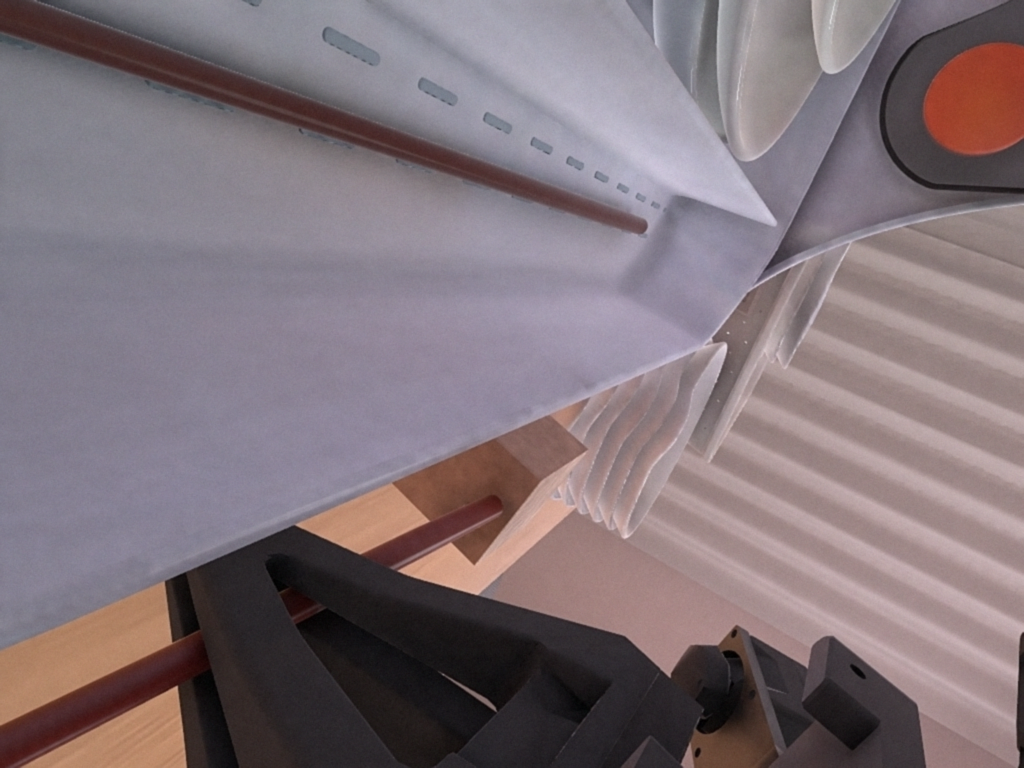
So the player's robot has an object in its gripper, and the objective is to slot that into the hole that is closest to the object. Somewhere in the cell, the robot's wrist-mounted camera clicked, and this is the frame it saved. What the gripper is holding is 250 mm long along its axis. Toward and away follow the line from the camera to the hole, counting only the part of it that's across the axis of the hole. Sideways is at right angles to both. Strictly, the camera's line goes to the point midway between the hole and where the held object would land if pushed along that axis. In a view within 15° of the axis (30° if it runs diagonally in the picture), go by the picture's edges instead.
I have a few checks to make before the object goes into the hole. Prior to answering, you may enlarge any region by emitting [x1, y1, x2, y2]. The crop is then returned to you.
[420, 420, 570, 570]
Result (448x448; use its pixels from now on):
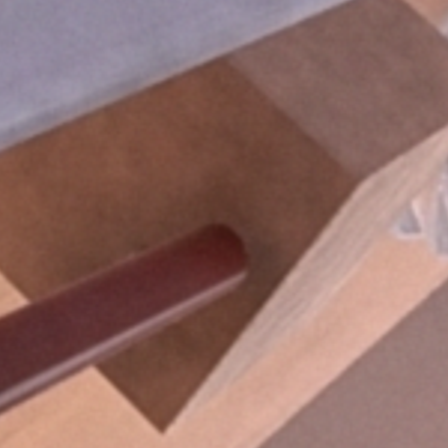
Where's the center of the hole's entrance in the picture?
(157, 284)
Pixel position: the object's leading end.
(216, 257)
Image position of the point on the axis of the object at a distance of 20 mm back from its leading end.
(101, 314)
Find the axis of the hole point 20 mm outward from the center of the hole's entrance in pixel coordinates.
(44, 355)
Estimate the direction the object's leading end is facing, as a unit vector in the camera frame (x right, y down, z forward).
[0.46, -0.08, 0.89]
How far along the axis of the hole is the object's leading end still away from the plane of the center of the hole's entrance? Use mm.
2 mm
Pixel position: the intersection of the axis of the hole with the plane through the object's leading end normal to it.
(144, 292)
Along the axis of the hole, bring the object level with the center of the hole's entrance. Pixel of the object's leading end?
(228, 249)
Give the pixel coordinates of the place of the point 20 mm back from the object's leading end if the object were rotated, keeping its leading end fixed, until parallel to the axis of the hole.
(107, 327)
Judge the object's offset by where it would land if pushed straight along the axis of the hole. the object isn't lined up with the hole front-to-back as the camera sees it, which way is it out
forward, toward the camera
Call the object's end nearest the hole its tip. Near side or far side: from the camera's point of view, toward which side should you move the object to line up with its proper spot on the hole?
Far side
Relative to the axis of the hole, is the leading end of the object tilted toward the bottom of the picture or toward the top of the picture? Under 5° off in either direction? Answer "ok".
ok
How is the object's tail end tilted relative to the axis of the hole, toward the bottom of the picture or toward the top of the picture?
up
